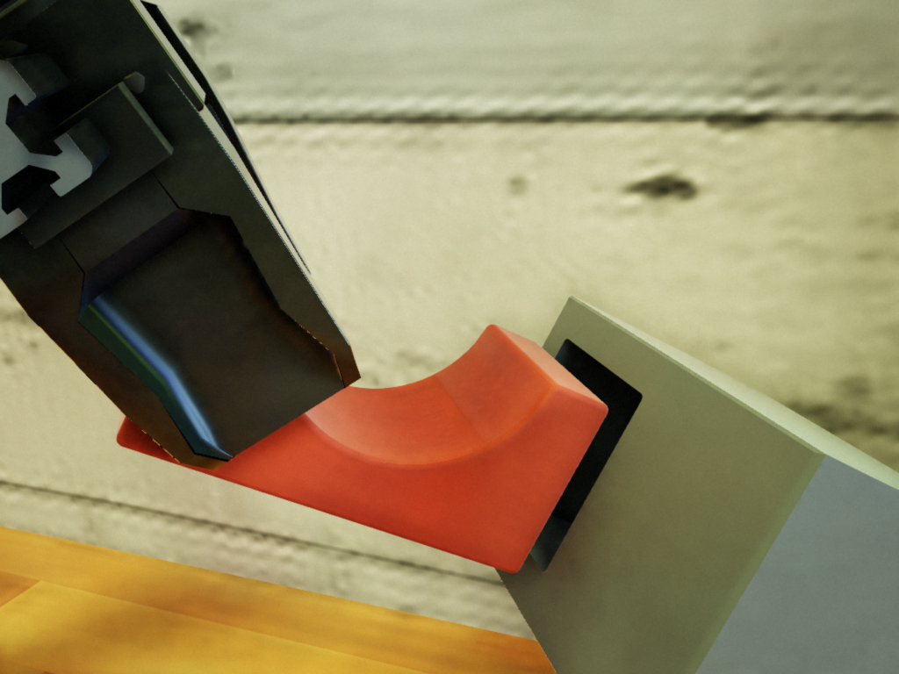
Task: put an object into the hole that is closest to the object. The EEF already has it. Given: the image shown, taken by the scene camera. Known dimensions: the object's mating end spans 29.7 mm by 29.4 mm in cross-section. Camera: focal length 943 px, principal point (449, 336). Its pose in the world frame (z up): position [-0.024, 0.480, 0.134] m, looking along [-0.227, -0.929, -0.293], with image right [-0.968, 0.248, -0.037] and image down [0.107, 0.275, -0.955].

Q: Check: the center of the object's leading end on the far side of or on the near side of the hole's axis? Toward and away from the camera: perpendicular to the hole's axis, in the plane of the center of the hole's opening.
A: far side

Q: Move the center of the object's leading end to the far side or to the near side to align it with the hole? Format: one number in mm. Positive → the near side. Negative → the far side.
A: +1.0

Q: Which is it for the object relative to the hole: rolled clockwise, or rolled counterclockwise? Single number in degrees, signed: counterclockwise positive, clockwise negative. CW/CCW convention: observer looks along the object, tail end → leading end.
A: -1

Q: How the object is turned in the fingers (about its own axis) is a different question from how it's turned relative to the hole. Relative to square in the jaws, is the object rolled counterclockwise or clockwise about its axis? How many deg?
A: counterclockwise, 1°

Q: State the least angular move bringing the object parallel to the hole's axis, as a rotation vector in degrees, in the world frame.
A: [1, -1, -2]

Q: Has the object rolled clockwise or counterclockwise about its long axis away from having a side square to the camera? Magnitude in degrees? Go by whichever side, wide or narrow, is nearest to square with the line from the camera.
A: clockwise, 15°

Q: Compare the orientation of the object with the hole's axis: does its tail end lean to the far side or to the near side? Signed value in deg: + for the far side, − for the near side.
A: -2

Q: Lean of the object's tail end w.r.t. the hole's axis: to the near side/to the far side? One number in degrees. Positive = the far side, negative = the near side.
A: -2

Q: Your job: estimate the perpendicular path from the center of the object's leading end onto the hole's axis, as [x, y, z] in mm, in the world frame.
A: [-1.4, 0.5, 2.3]

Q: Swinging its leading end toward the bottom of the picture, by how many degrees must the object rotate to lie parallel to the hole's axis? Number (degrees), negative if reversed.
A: +1

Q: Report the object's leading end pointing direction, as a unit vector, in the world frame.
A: [-0.87, -0.03, -0.50]
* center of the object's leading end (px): (529, 451)
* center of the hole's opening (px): (555, 446)
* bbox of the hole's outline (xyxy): [484, 337, 644, 574]
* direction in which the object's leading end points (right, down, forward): [0.85, 0.37, 0.37]
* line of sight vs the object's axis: 61°
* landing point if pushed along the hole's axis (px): (547, 459)
